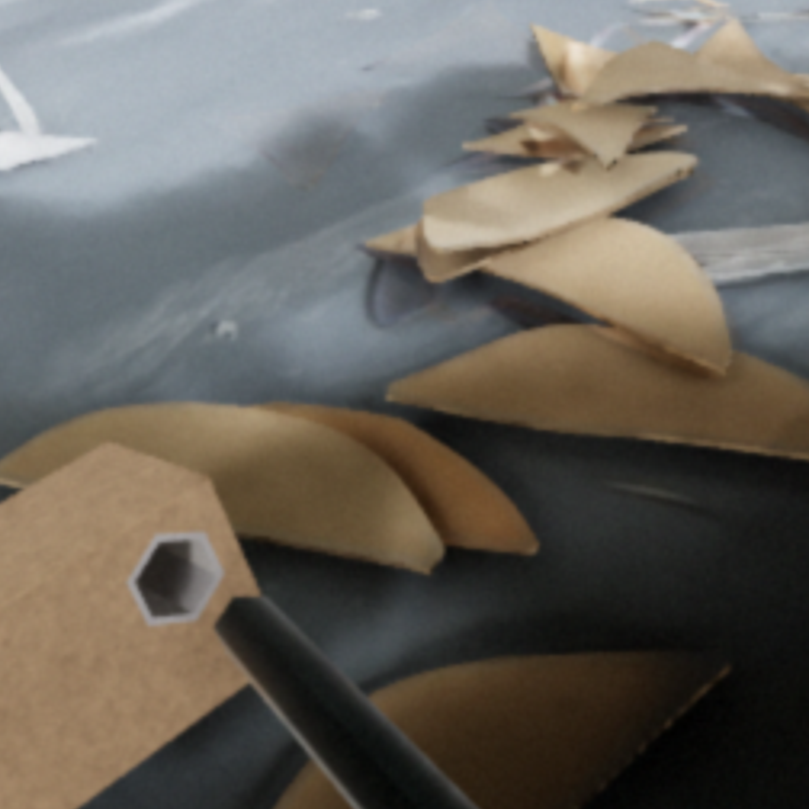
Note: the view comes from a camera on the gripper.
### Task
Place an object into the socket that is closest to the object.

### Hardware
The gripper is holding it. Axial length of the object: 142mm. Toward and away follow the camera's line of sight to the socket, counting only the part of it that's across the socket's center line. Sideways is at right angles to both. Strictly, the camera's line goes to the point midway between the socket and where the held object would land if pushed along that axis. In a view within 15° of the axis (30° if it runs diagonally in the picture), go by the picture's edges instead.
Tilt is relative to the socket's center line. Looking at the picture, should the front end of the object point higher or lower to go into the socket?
lower

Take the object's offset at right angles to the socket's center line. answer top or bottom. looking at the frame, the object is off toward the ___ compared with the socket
bottom

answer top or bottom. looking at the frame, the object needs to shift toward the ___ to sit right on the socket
top

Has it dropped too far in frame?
Yes

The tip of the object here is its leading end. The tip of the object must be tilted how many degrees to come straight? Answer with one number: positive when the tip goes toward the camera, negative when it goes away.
+7°

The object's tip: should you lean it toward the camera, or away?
toward

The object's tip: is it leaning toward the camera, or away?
away

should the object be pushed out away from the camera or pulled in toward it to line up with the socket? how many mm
pulled in toward the camera, 4.7 mm
